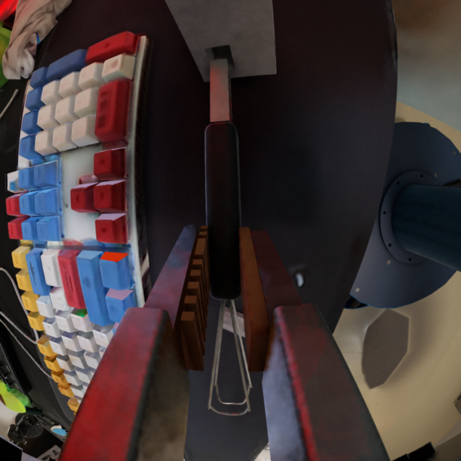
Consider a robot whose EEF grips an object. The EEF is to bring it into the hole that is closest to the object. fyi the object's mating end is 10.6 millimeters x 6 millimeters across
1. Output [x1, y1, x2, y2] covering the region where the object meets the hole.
[160, 30, 280, 150]
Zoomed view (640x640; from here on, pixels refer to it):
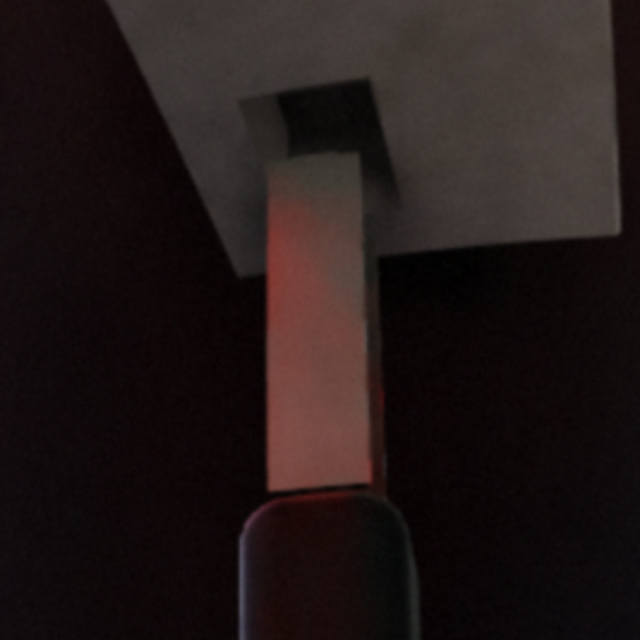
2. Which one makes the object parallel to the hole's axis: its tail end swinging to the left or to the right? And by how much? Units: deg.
1 degree left
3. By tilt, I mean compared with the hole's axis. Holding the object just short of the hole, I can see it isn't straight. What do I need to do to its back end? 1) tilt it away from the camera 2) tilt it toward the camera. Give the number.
2
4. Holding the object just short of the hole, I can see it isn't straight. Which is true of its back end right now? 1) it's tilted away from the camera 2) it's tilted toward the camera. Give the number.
1
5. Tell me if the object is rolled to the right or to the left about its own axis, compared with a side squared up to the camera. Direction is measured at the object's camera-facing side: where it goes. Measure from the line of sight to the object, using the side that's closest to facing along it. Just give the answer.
Left
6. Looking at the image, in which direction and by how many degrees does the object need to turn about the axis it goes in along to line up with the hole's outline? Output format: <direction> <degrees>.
counterclockwise 4
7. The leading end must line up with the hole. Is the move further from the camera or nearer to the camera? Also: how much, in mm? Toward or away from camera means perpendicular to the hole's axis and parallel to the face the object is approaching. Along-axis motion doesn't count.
2 mm nearer
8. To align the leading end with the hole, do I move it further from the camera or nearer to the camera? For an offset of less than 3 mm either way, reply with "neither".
neither
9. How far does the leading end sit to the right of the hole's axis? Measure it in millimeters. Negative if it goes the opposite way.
0
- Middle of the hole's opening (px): (324, 155)
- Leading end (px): (324, 197)
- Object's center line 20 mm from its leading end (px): (329, 432)
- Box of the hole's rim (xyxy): [236, 77, 403, 225]
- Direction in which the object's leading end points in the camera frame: [-0.03, -1.00, -0.03]
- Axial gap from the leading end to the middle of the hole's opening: 2 mm
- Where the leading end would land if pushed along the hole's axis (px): (324, 176)
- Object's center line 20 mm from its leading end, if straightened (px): (323, 414)
